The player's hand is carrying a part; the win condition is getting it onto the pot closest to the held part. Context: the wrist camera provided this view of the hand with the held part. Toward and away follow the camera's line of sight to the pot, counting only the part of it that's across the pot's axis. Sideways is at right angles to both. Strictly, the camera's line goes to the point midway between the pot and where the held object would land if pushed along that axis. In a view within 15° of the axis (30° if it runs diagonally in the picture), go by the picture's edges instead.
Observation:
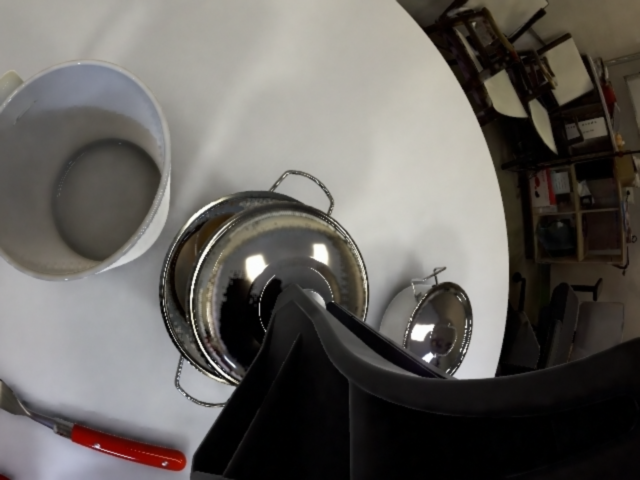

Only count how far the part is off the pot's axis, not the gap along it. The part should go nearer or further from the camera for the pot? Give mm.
Nearer, 12.1 mm.

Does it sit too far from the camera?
Yes.
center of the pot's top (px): (263,293)
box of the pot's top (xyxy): [160, 191, 348, 387]
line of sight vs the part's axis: 25°
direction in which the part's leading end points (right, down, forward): [-0.48, 0.02, 0.88]
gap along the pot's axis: 2.8 mm
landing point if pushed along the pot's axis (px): (285,301)
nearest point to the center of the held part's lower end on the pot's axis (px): (265,294)
